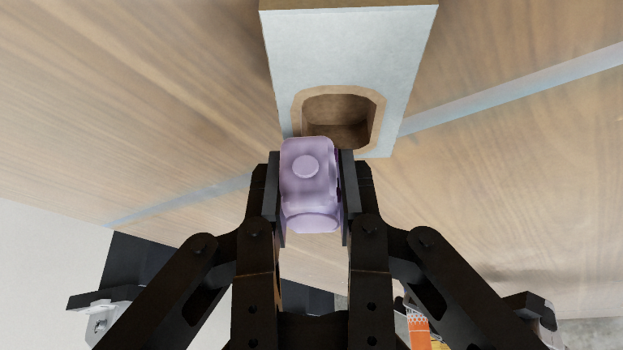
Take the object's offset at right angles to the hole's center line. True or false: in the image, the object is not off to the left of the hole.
False
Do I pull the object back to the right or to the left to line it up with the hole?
right
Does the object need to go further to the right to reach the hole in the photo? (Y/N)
Y
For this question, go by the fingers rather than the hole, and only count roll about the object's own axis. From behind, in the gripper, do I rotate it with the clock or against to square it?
with
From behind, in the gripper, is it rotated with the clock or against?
against
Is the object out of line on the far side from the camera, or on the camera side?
On the far side from the camera, 15.3 mm.
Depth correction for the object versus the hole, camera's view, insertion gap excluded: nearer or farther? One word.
nearer
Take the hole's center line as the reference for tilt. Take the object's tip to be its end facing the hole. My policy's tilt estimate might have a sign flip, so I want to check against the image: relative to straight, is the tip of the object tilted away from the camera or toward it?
The tip is tilted away from the camera.
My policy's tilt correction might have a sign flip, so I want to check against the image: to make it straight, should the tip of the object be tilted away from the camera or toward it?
The tip should be tilted toward the camera.
